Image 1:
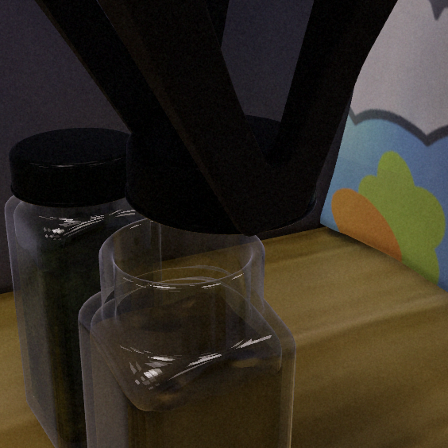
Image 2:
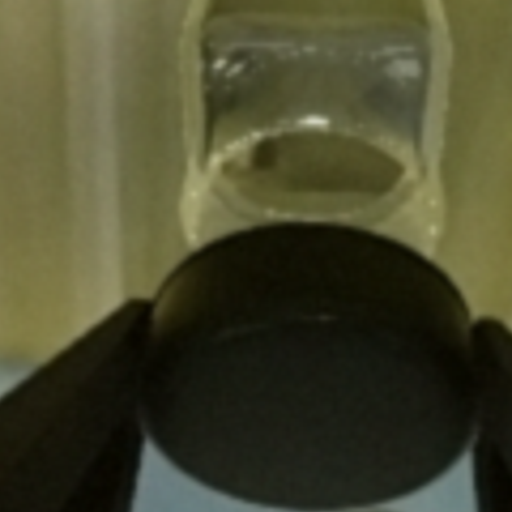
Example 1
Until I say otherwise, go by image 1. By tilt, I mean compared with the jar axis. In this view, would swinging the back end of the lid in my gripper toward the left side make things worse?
No
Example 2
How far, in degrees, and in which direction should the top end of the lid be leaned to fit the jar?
2° to the left
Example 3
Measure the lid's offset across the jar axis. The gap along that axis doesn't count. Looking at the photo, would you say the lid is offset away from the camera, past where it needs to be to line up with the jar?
Yes
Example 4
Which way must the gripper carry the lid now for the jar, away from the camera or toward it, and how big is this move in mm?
Toward the camera, 4.6 mm.
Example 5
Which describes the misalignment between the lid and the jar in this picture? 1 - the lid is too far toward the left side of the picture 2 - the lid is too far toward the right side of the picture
2
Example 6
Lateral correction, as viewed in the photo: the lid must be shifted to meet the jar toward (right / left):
Left
